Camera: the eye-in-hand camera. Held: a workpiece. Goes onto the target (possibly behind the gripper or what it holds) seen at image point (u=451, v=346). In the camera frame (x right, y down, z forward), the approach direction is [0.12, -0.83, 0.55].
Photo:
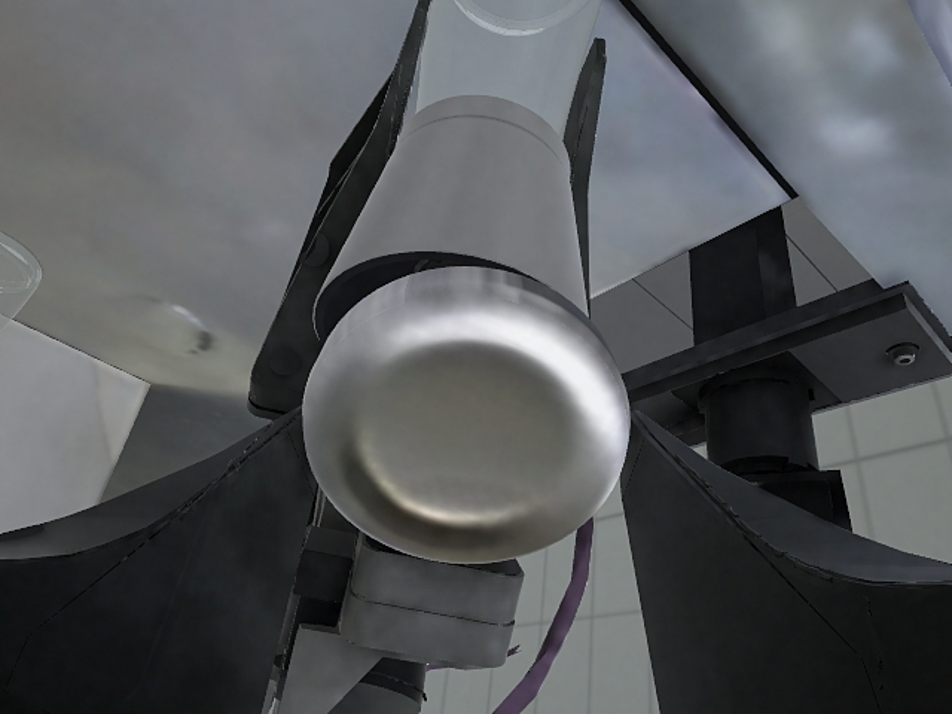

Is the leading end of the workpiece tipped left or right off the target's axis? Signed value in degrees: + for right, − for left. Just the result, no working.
-2

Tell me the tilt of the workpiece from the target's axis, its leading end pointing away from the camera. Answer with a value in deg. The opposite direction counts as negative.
28

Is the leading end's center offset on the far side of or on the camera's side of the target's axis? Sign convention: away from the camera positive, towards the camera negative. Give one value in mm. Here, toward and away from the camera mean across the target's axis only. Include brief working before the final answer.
Leading end at (466,411), target at (451,346)
Gap along the axis ≈ 16.1 mm
Pushed straight on, it lands at (476,348)
Its miss has a component of 2.1 px towards the camera
Scale that way ≈ 2.53 px/mm
Offset = 2.1 / 2.53 = 0.8 mm
Answer: -0.8

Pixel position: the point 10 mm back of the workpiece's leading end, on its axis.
(465,439)

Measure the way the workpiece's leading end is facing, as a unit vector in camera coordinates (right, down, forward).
[0.02, -0.47, 0.88]

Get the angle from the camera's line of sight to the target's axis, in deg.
56°

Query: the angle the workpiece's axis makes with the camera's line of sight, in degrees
33°

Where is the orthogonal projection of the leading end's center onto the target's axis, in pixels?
(440,409)
